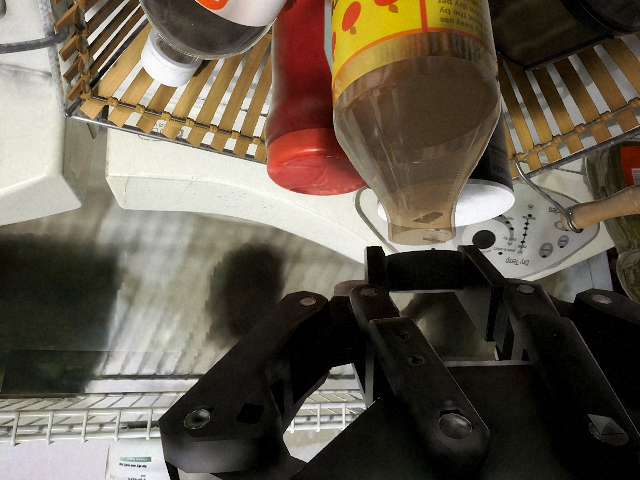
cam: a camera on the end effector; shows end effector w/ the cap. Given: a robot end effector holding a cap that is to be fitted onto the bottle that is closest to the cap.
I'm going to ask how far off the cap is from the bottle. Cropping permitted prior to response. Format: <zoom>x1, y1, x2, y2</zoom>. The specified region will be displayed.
<zoom>370, 180, 510, 320</zoom>
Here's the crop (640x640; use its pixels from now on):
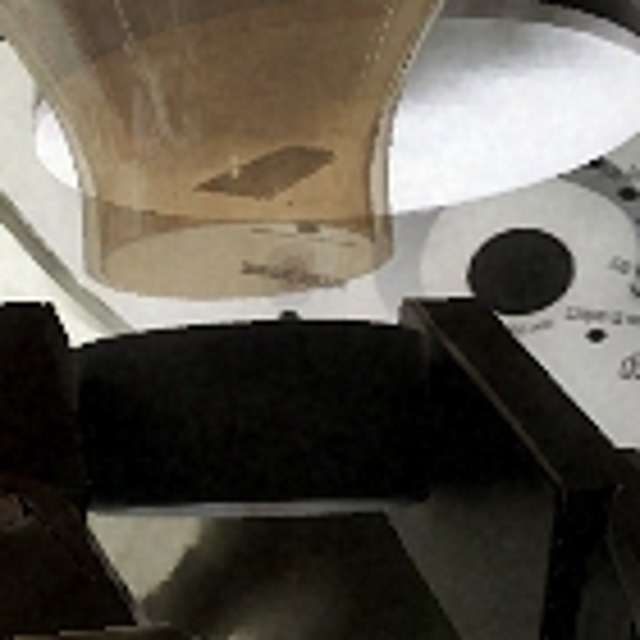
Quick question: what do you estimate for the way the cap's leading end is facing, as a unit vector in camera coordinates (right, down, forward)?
[-0.02, -0.98, 0.18]
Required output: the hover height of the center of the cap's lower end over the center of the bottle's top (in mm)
7.4
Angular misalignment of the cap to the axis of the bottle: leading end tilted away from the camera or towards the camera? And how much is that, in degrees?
5 deg towards
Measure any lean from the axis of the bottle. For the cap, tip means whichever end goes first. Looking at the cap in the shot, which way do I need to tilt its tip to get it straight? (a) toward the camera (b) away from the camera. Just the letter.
b
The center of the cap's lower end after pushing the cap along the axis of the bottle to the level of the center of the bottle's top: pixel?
(236, 261)
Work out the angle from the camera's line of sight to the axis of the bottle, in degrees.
75
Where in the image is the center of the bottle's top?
(237, 263)
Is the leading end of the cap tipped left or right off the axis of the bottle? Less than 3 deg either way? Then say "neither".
neither
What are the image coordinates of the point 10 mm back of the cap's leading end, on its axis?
(247, 462)
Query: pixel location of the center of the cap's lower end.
(240, 344)
